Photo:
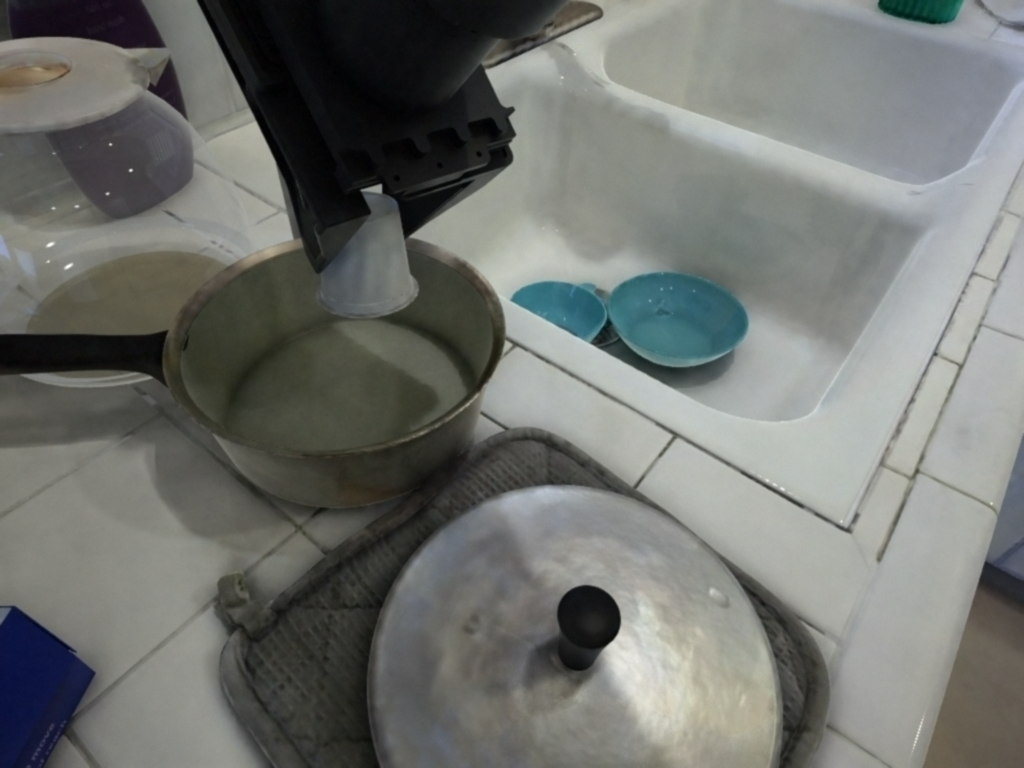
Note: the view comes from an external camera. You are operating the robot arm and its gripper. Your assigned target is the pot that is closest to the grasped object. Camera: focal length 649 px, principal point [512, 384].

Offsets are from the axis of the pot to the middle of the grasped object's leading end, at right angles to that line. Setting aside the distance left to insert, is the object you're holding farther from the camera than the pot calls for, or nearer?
Farther
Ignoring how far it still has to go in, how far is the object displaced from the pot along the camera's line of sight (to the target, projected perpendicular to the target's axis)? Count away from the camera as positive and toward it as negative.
+18 mm
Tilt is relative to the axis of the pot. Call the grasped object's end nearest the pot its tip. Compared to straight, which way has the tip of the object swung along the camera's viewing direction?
Toward the camera
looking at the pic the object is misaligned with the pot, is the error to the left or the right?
to the right
